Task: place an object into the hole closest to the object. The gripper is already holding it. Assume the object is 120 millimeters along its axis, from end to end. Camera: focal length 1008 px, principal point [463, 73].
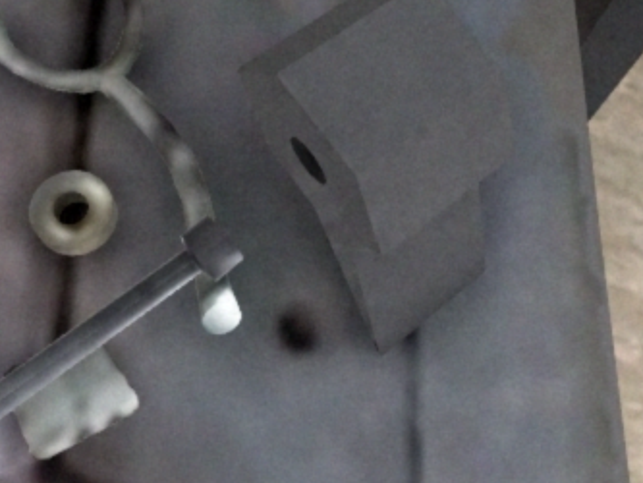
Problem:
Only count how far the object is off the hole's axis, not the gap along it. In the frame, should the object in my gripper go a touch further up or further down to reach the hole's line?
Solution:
up
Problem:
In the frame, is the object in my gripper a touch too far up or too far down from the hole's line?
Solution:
down
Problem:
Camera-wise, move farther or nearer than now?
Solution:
Farther
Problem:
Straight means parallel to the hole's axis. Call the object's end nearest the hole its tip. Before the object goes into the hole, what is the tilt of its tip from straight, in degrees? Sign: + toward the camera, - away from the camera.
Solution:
+4°
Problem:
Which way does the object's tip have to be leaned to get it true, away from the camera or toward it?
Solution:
Away
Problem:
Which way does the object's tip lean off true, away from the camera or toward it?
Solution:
Toward
